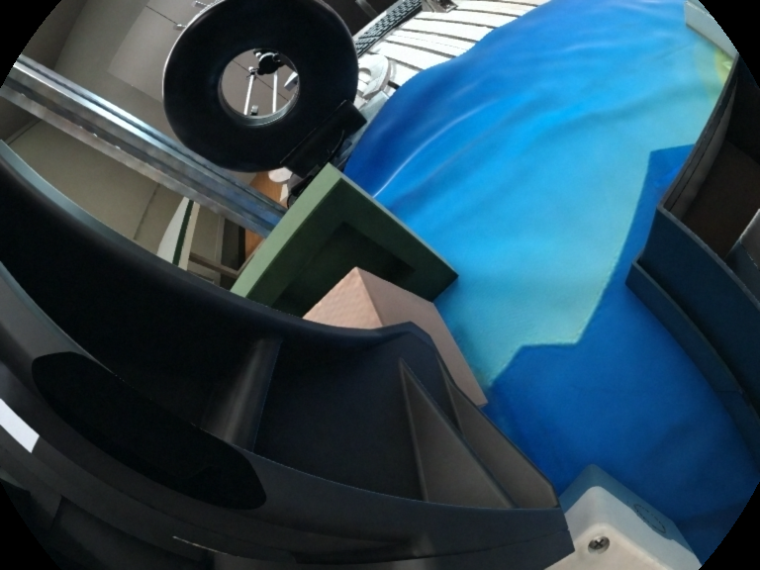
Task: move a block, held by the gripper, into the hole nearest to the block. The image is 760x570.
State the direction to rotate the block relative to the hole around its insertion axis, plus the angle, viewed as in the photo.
clockwise, 2°

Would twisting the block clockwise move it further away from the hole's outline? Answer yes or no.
No

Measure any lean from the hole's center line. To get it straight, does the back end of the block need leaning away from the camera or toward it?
Toward the camera

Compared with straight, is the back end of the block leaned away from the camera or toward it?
Away from the camera

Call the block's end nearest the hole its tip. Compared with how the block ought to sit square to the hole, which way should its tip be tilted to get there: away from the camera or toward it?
Away from the camera

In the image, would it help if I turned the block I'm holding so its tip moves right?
No

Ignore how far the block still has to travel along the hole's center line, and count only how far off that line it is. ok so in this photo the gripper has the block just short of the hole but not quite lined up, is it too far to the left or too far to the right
too far to the left

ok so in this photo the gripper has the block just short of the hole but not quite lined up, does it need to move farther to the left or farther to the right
farther to the right
